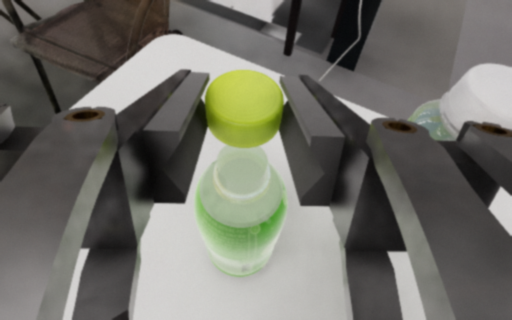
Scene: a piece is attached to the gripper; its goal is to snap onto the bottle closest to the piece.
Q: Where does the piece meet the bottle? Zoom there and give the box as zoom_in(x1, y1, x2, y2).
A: zoom_in(180, 70, 310, 200)
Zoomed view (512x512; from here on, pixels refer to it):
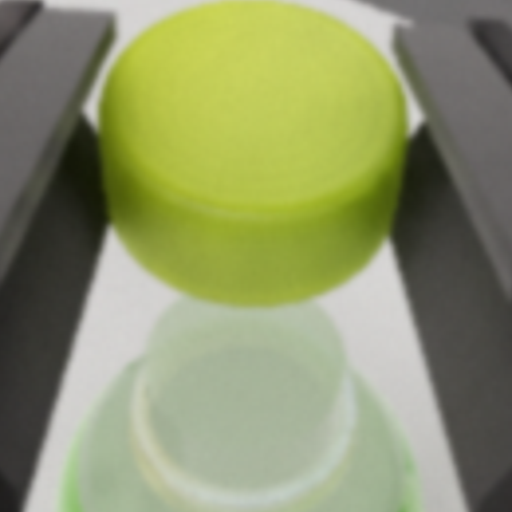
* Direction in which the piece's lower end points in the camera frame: [-0.06, 0.52, 0.85]
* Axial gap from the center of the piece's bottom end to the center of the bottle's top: 30.0 mm
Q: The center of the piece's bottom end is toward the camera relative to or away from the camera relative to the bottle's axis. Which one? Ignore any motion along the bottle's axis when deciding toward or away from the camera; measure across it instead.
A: Away
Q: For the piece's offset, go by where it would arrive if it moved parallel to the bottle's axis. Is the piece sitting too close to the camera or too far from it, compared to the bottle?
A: Too far
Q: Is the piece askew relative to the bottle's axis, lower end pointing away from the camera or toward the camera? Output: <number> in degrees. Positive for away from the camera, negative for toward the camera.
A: 0
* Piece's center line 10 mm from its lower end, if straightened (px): (254, 120)
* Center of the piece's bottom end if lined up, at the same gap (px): (250, 208)
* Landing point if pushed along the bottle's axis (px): (247, 340)
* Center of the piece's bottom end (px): (252, 187)
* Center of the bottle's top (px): (245, 359)
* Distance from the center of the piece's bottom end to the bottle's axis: 2.9 mm
